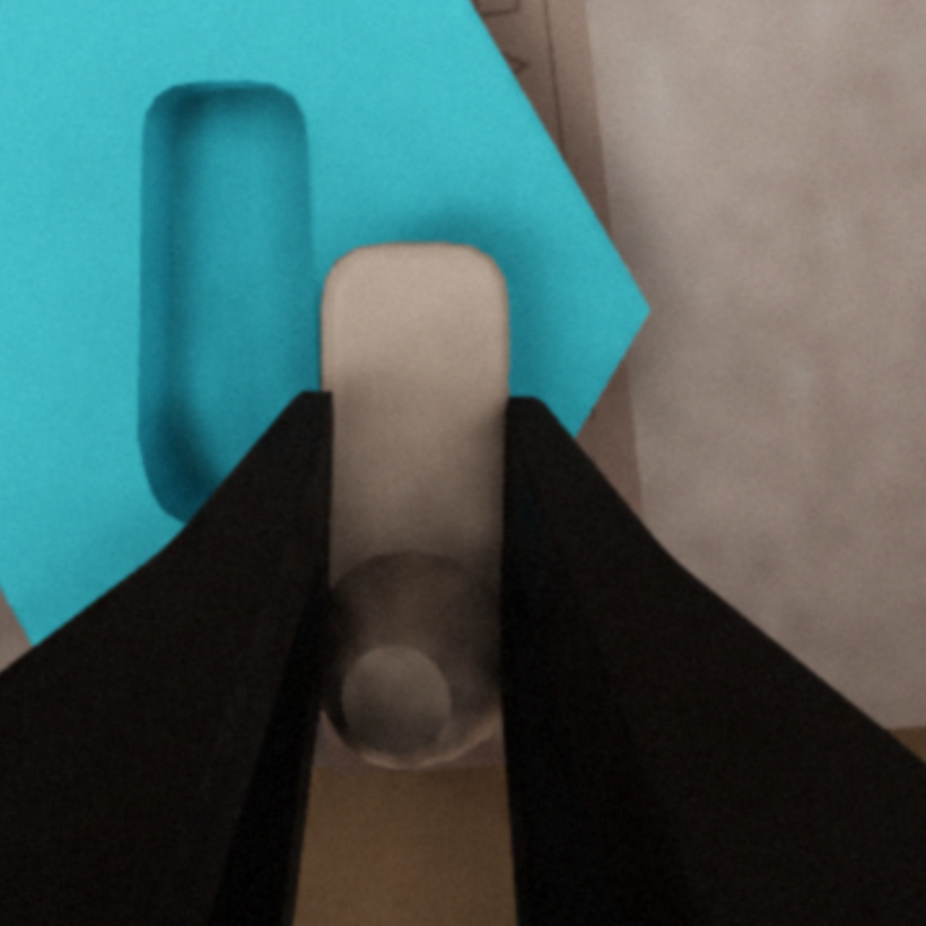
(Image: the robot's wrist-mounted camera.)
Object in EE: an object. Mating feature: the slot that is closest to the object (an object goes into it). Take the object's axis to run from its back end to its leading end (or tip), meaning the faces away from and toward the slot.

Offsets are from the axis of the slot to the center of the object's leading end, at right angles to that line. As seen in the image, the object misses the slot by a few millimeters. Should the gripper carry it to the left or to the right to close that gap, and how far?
To the left, 21.7 mm
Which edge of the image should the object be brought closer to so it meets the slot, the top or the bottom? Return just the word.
top
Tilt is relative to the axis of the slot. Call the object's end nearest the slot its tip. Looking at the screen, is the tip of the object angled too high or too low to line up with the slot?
Too low
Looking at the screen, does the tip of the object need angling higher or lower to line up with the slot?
Higher
